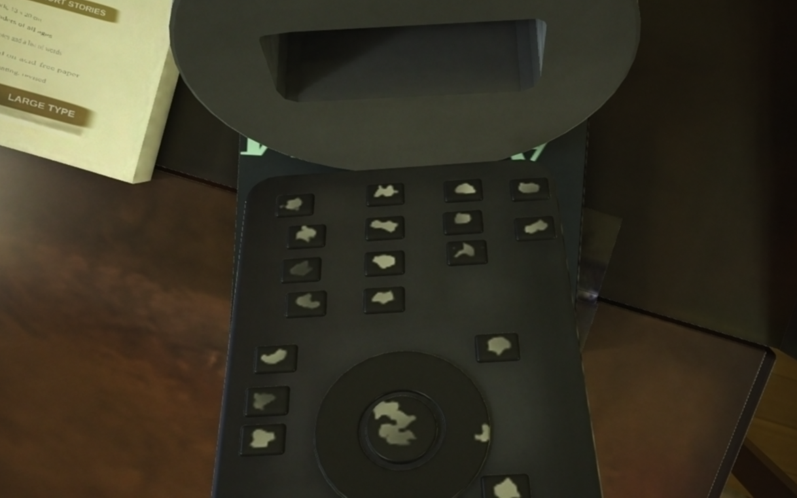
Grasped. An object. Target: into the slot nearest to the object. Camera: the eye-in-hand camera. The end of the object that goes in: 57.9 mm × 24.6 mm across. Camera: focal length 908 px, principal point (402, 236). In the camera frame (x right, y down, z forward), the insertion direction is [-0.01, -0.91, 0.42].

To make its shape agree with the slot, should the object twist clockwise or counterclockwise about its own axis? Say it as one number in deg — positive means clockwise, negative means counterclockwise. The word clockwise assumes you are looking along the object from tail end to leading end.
0.8

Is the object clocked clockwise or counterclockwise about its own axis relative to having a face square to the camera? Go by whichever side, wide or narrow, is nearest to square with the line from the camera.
Counterclockwise

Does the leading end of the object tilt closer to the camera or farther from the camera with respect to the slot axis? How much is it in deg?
12.0° farther

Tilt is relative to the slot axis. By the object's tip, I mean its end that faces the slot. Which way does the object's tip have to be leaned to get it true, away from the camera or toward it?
Toward

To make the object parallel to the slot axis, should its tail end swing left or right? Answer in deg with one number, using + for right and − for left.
-0.4

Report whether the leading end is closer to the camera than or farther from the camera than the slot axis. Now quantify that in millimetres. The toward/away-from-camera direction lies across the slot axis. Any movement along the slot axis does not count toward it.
0 mm

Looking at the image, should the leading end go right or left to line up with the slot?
Right
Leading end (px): (402, 202)
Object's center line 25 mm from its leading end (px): (404, 309)
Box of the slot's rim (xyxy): [256, 18, 547, 103]
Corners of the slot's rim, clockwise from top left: (256, 33), (547, 18), (539, 90), (280, 103)
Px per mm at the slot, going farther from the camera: 2.8
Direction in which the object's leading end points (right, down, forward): [-0.01, -0.80, 0.60]
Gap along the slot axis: 34 mm
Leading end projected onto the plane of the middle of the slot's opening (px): (401, 62)
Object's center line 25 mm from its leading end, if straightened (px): (404, 321)
